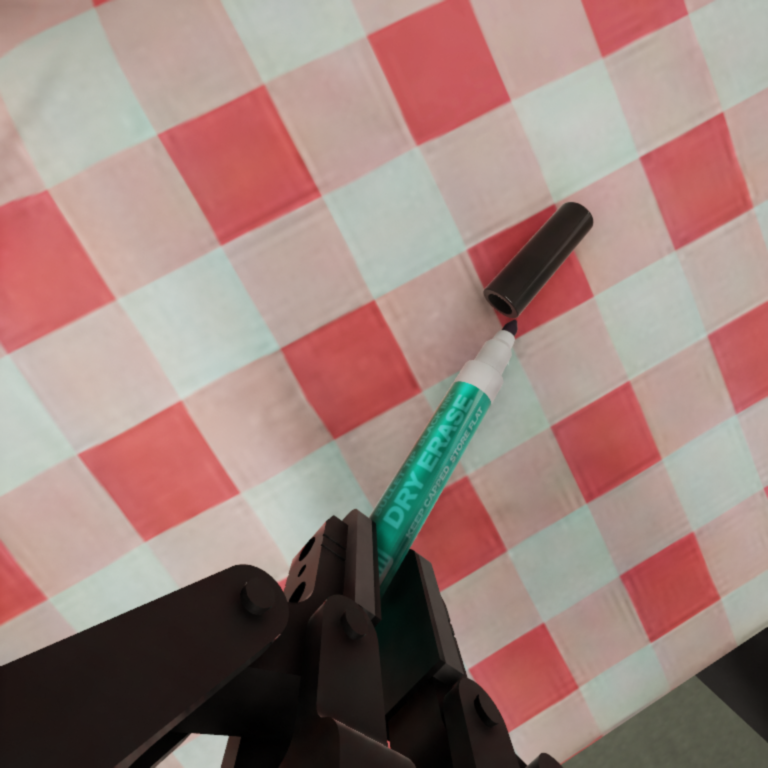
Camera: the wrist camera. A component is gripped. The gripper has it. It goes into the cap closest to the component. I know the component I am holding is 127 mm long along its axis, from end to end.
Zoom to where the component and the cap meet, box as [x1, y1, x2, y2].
[470, 280, 580, 390]
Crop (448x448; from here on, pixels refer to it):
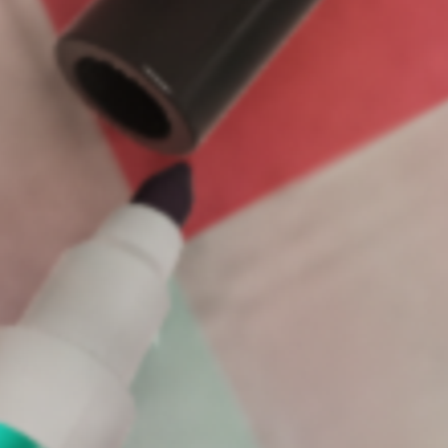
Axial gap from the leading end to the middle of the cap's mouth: 0.001 m

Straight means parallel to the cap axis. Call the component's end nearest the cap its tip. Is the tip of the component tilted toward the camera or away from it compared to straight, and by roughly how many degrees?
Away from the camera, 20°

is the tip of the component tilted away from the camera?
yes
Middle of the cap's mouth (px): (121, 98)
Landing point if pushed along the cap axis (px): (191, 158)

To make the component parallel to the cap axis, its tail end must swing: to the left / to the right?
Left

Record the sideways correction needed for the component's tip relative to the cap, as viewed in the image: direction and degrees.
Right, 8°
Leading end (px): (185, 165)
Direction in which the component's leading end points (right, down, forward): [0.54, -0.76, 0.35]

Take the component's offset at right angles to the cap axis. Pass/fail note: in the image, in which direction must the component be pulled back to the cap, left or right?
Left
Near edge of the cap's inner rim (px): (135, 80)
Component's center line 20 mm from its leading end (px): (89, 326)
